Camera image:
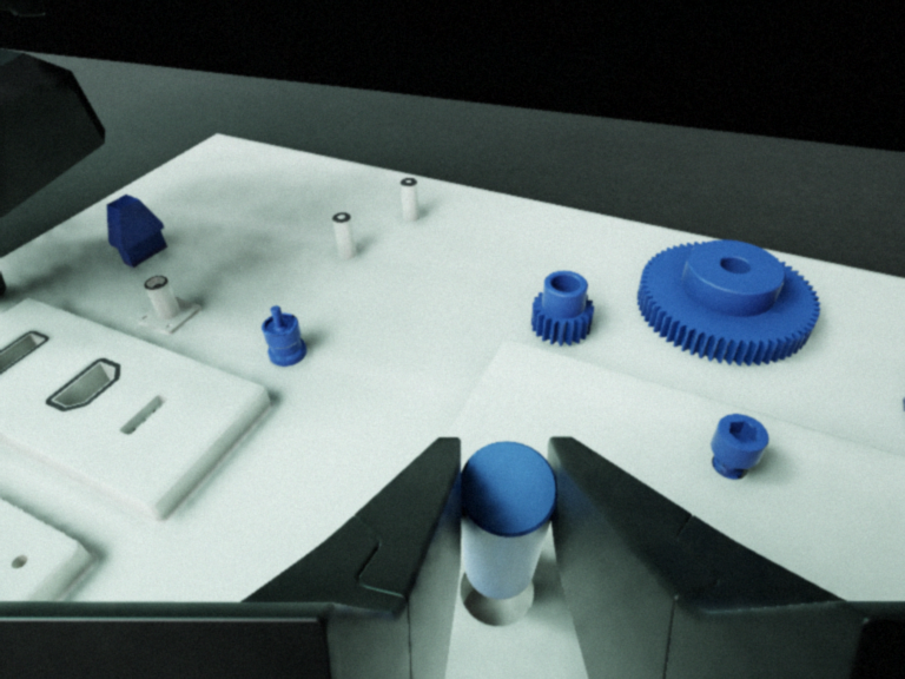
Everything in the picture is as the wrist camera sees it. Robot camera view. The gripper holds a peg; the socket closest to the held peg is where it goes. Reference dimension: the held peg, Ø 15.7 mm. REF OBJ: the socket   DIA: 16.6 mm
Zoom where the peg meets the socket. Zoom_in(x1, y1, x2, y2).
zoom_in(270, 249, 700, 679)
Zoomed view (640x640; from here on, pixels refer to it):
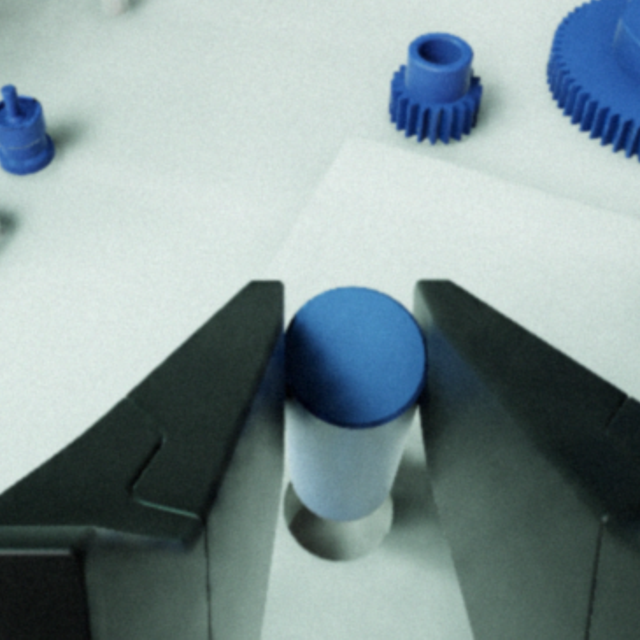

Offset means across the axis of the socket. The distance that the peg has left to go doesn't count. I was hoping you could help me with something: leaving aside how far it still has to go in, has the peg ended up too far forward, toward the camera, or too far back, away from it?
back

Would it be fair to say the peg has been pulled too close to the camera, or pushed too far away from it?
pushed

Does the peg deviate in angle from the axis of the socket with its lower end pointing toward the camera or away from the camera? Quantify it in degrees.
away, 14°

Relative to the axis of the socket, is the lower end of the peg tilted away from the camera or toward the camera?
away

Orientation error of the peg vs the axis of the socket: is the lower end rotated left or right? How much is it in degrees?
left, 1°

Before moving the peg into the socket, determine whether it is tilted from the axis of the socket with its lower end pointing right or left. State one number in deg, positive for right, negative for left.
-1

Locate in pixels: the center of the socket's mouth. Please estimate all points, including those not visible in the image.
(337, 505)

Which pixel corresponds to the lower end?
(341, 467)

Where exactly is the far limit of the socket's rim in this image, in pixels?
(340, 455)

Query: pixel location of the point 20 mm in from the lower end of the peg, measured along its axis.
(345, 429)

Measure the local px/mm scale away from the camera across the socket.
6.2

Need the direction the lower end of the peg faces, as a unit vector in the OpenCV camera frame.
[0.03, 0.55, 0.83]

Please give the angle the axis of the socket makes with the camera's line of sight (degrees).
26°

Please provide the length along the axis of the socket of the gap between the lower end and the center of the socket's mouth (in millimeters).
9 mm

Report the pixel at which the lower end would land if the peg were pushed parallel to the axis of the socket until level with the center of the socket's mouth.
(340, 496)

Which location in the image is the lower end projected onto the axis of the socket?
(339, 477)
